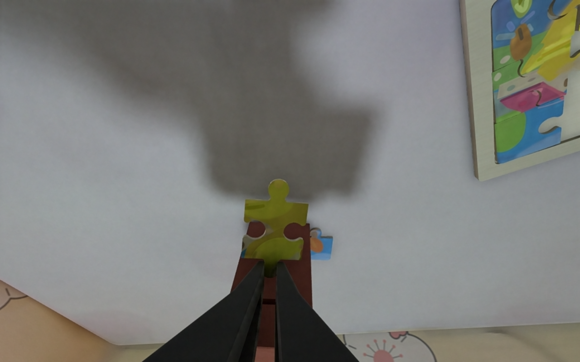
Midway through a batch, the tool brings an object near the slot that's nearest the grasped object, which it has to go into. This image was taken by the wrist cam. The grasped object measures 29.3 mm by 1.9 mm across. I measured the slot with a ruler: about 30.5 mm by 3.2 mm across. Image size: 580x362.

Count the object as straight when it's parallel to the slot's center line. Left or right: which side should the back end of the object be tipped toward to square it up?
Left

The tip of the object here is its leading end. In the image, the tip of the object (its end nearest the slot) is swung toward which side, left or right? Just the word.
left

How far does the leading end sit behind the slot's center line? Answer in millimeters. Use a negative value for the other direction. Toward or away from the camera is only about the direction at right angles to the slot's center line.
-1.8

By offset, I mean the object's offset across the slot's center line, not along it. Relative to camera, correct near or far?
Far

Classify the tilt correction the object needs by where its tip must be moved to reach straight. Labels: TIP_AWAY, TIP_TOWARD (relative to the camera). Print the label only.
TIP_AWAY

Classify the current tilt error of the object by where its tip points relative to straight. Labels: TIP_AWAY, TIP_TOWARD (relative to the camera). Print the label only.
TIP_TOWARD

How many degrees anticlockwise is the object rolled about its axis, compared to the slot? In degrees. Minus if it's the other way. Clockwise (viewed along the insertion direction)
8

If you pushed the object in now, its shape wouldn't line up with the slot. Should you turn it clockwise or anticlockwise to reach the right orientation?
Turn it clockwise.

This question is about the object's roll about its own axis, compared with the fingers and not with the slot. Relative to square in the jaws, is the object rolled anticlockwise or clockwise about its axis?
Anticlockwise

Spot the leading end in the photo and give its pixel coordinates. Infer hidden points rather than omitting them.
(269, 276)

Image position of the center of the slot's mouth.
(272, 301)

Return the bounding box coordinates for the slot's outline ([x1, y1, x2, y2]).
[245, 297, 298, 305]

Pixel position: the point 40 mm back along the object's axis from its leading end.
(277, 200)

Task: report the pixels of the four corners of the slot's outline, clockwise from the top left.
(246, 297), (298, 300), (298, 305), (245, 303)

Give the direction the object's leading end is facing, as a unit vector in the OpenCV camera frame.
[-0.11, 0.98, 0.19]

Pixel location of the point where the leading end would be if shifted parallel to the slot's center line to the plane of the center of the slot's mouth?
(273, 304)
